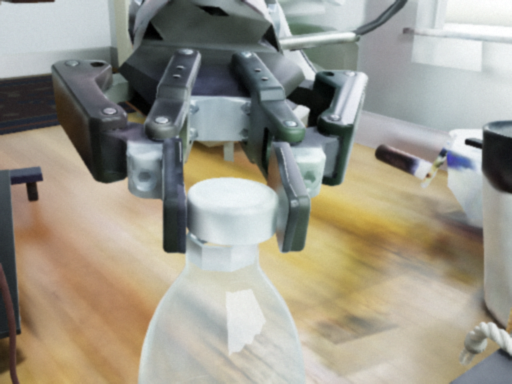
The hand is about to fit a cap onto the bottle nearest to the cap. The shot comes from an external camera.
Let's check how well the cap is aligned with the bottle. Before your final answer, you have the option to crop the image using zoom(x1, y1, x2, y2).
zoom(160, 140, 320, 300)
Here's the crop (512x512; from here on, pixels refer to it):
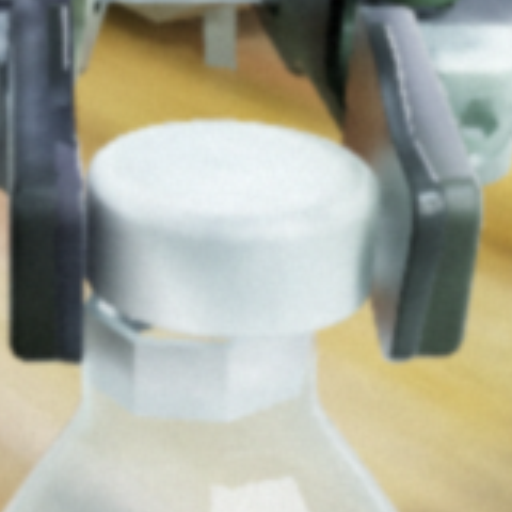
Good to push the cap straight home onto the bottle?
No. Swing the cap's upper end 3 degrees left, pivoting on its leading end. Shift the cap 3 mm left and 2 mm to the far side. Then slide it straight on.
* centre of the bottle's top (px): (199, 294)
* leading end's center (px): (228, 274)
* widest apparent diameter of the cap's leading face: 289 px
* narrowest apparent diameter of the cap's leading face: 122 px
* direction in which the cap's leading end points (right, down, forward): [-0.08, 0.93, 0.36]
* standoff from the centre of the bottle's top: 3 mm
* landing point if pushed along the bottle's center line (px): (228, 304)
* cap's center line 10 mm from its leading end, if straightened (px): (228, 184)
